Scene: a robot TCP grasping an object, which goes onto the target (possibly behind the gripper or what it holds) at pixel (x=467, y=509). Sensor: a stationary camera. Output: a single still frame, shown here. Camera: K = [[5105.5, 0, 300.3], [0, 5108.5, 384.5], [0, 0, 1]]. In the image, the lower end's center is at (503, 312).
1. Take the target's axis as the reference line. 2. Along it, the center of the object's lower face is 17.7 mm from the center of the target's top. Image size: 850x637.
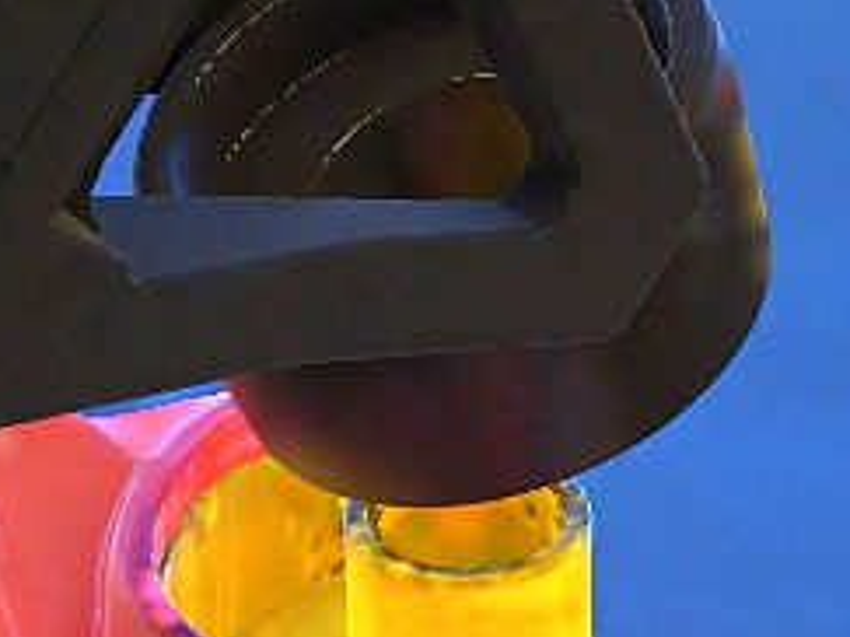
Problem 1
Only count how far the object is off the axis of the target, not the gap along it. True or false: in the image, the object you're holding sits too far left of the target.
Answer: False
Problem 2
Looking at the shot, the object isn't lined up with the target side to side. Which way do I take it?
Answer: Left
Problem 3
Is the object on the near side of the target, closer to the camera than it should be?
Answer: No
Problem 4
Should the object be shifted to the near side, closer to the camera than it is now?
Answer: Yes
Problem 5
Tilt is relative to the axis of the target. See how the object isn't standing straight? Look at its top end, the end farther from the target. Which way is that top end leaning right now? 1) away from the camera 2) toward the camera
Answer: 2
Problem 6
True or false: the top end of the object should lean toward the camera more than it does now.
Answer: False
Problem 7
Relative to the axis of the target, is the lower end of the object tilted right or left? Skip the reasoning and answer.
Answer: right
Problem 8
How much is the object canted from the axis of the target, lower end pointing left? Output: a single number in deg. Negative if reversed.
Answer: -16
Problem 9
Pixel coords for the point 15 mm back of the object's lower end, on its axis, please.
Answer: (447, 172)
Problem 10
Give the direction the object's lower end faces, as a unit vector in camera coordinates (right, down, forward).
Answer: [0.31, 0.72, 0.62]
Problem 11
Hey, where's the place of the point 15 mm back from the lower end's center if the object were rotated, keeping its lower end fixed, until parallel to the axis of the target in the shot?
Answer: (500, 147)
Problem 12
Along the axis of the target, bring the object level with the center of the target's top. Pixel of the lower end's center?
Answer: (506, 498)
